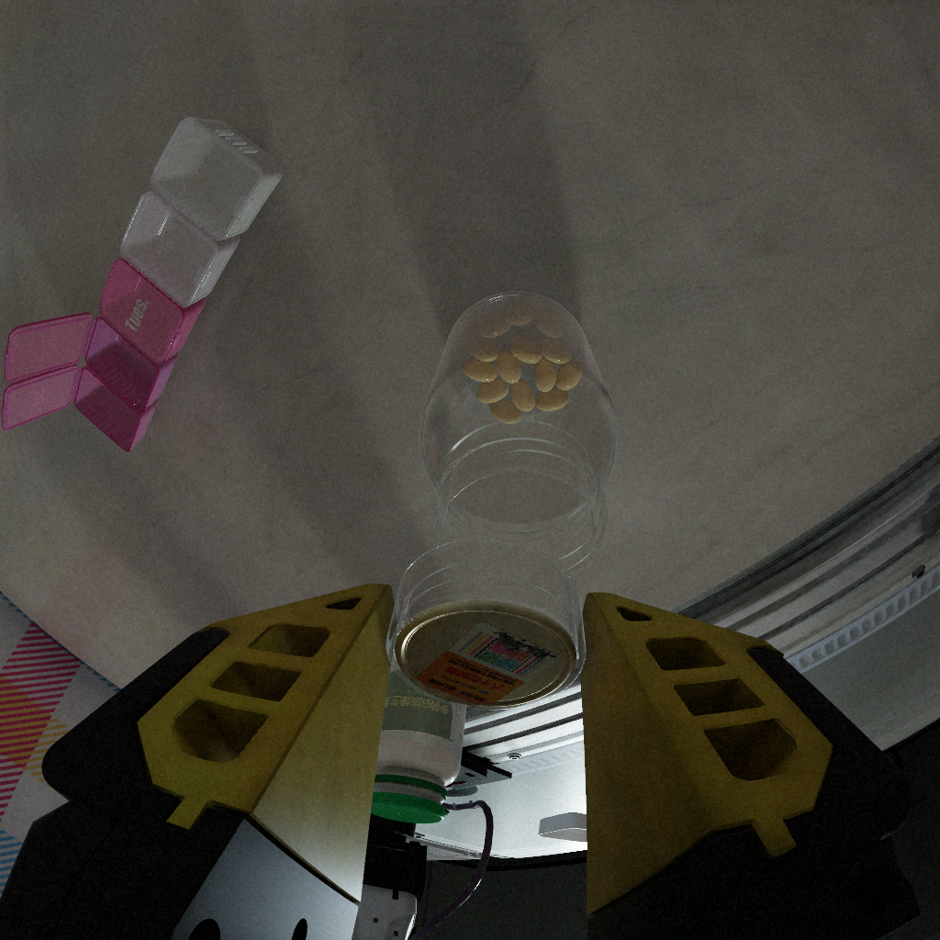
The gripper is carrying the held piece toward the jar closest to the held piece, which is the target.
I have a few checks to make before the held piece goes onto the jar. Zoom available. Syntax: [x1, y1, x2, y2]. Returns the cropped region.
[320, 410, 630, 720]
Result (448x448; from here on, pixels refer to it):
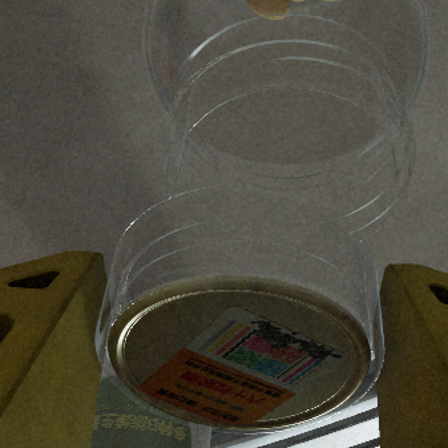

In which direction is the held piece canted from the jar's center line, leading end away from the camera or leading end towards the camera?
away

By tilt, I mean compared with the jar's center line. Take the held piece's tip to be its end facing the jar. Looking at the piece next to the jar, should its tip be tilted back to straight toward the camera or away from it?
Its tip should be tilted back toward the camera.

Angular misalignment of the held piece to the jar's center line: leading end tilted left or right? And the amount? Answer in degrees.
0°

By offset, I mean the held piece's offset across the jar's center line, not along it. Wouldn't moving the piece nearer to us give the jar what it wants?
Yes

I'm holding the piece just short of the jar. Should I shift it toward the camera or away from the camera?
I should shift it toward the camera.
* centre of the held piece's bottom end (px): x=243, y=283
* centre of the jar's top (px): x=287, y=180
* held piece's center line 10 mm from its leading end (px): x=240, y=337
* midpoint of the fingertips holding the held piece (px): x=242, y=283
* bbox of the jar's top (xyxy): [162, 77, 411, 261]
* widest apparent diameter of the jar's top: 249 px
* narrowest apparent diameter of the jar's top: 184 px
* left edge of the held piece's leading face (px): x=114, y=276
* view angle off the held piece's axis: 49°
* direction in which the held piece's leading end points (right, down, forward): [0.08, -0.53, 0.84]
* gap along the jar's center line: 4 mm
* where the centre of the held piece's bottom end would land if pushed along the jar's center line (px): x=245, y=264
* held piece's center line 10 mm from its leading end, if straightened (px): x=240, y=339
